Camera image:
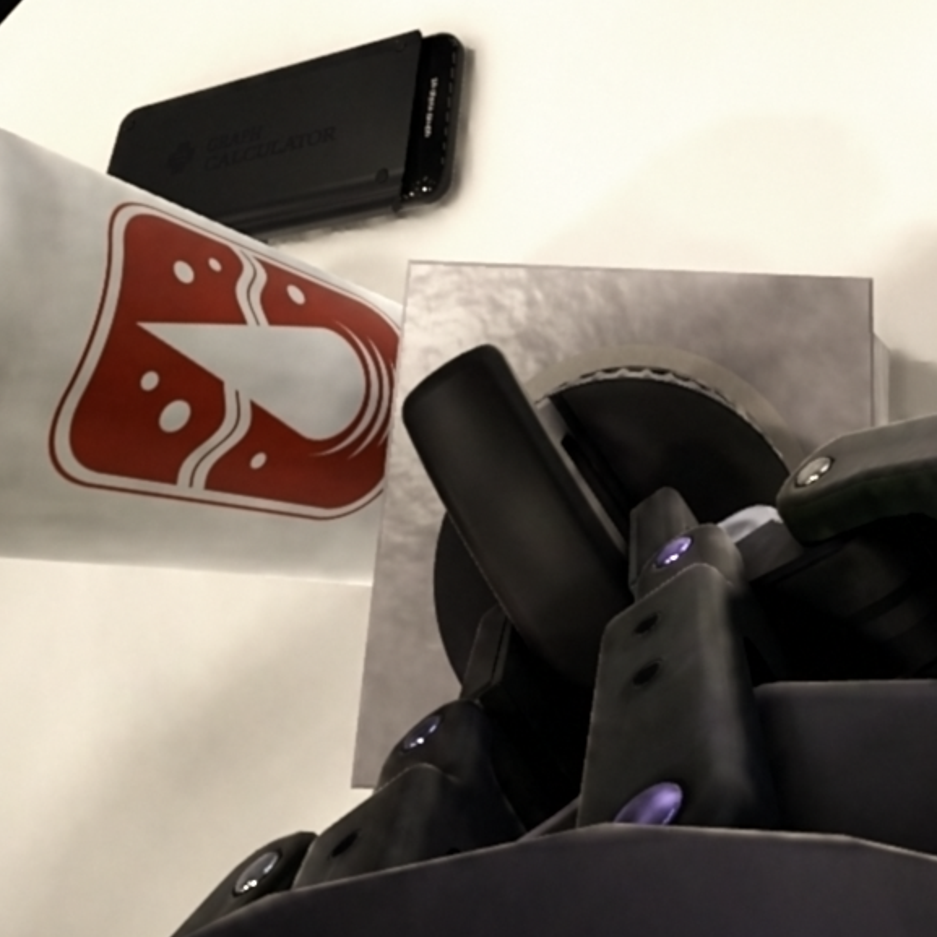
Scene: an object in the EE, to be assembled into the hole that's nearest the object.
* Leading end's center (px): [628, 541]
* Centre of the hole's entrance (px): [634, 537]
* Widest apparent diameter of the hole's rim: 358 px
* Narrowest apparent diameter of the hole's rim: 334 px
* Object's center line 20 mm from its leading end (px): [626, 569]
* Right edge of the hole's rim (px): [801, 536]
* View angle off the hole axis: 7°
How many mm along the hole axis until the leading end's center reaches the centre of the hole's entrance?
Unclear from nearly end-on: roughly 0 to 22 mm. A look from the side would settle it.
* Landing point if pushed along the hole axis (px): [630, 532]
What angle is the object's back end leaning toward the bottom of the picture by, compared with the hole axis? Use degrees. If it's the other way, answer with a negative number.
7
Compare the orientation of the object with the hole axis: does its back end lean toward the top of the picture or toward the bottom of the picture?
Down
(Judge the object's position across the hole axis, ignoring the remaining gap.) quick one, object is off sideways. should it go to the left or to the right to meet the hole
to the right
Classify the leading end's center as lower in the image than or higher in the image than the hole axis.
Higher
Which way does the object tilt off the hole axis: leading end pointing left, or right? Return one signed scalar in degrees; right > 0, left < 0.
-2
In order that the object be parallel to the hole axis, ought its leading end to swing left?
No
